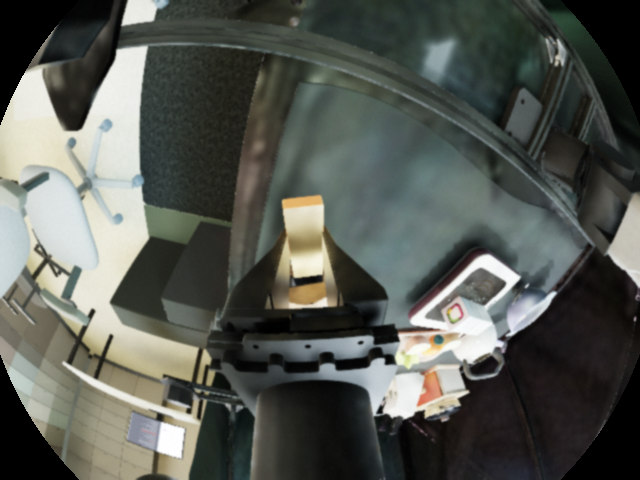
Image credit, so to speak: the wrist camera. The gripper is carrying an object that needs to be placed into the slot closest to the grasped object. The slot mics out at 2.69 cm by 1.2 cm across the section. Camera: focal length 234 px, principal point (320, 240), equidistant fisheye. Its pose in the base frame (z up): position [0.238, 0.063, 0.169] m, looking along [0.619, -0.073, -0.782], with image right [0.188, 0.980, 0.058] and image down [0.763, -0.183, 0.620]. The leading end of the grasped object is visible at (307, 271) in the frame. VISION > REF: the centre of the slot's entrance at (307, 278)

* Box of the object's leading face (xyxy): [292, 265, 323, 278]
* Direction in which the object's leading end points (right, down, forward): [0.00, 0.66, 0.75]
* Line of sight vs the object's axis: 34°
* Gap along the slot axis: 4.4 mm
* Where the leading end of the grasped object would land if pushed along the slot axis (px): (308, 275)

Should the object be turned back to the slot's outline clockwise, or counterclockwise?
clockwise

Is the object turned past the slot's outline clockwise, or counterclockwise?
counterclockwise

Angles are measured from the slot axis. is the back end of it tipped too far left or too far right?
right

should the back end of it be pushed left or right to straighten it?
left

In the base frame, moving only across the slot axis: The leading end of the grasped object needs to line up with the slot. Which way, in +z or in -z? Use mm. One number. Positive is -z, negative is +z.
-3.9

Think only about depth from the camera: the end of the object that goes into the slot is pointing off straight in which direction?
Away from the camera

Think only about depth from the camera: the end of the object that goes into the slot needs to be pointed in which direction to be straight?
Toward the camera

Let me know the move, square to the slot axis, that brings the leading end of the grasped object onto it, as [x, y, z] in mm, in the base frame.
[0.0, -1.8, 3.9]

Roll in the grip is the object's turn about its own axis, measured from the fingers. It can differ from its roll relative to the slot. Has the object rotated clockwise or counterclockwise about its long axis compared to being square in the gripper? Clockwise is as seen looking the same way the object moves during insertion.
Counterclockwise

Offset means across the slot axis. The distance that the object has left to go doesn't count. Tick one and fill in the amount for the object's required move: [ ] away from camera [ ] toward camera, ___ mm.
Toward camera, 3.4 mm

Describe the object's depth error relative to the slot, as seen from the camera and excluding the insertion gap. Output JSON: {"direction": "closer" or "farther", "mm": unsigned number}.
{"direction": "farther", "mm": 3.4}

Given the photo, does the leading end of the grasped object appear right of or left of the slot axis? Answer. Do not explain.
Right

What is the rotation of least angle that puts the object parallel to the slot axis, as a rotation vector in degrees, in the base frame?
[0, -10, 10]

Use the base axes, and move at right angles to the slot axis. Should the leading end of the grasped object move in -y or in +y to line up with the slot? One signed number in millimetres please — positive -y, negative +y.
1.8
